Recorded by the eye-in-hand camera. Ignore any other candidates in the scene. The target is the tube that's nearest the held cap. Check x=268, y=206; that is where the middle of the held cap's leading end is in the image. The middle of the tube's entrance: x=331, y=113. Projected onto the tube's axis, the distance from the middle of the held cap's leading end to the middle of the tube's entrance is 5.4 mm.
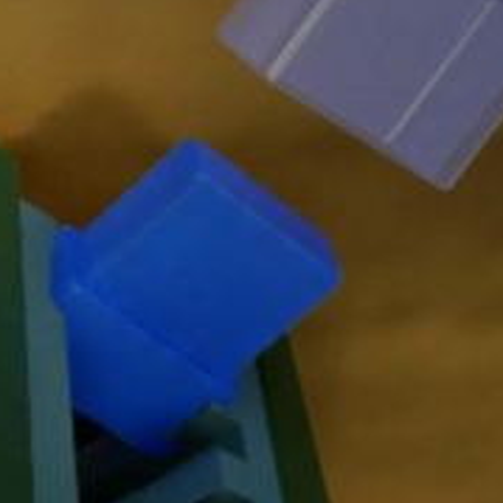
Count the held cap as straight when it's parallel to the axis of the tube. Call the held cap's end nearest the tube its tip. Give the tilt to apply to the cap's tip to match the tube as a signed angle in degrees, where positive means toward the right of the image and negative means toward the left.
-11.1°
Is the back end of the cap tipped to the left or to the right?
left
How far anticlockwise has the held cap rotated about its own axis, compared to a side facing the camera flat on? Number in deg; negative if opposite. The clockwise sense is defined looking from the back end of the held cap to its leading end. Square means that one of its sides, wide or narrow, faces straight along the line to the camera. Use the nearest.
-34.1
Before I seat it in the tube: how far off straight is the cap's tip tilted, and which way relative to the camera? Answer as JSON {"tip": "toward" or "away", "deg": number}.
{"tip": "toward", "deg": 8.4}
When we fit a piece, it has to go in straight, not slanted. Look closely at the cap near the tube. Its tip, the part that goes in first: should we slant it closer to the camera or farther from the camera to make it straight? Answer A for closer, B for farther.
B
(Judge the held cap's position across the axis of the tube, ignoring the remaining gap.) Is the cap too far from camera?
Yes
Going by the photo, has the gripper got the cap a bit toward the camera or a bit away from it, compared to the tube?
A bit away from the camera, 6.3 mm.
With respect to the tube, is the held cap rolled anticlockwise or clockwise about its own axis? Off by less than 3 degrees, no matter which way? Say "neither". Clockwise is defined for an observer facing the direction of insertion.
anticlockwise
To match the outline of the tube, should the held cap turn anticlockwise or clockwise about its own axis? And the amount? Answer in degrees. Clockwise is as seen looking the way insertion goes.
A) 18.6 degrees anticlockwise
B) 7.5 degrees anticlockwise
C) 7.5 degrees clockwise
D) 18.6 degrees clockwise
C
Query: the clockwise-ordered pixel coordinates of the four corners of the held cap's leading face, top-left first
x=186, y=128, x=331, y=237, x=350, y=285, x=200, y=173
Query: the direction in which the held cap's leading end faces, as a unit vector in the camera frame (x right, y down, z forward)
[0.65, -0.67, -0.35]
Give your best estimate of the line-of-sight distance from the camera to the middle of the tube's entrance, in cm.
6.0 cm
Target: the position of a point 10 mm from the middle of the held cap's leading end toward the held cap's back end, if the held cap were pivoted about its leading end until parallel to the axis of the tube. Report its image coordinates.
x=137, y=383
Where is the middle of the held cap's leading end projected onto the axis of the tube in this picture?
x=250, y=222
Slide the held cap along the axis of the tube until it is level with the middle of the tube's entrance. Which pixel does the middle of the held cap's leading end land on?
x=342, y=107
